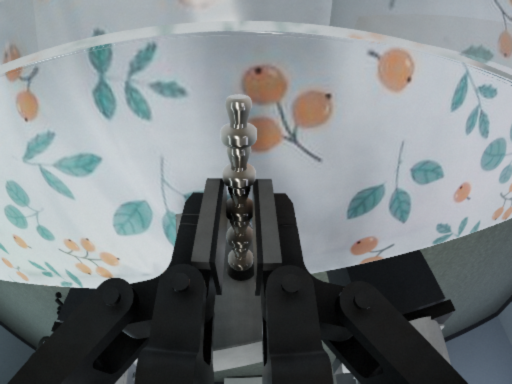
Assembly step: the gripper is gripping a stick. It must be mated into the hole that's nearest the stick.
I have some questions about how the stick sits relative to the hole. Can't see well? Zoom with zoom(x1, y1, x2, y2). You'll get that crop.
zoom(170, 210, 290, 330)
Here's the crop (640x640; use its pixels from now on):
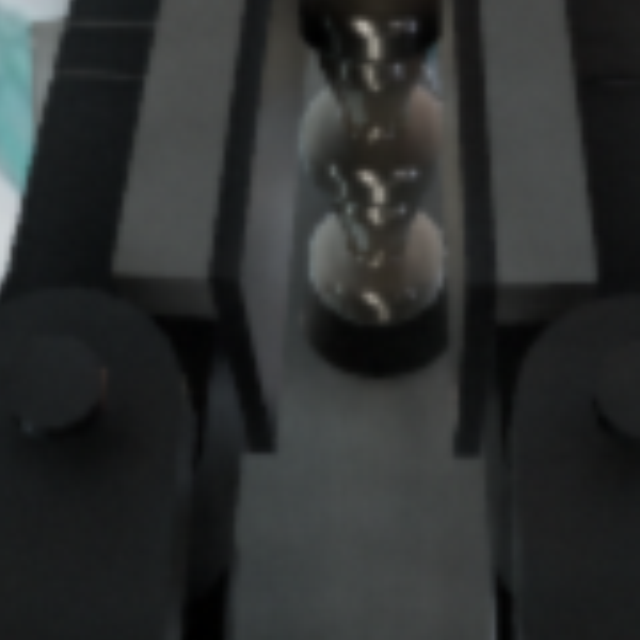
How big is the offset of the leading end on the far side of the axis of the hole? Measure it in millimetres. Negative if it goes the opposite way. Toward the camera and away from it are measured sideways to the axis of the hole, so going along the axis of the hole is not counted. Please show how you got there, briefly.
Leading end at x=378, y=280, hole at x=380, y=313
Gap along the axis ≈ 3.1 mm
Pushed straight in, it lands at x=378, y=300
Its miss has a component of 13.0 px further from the camera
Scale that way ≈ 8.46 px/mm
Offset = 13.0 / 8.46 = 1.5 mm
So: +1.5
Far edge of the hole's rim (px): x=378, y=253
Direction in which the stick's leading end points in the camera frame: [-0.03, 0.81, 0.59]
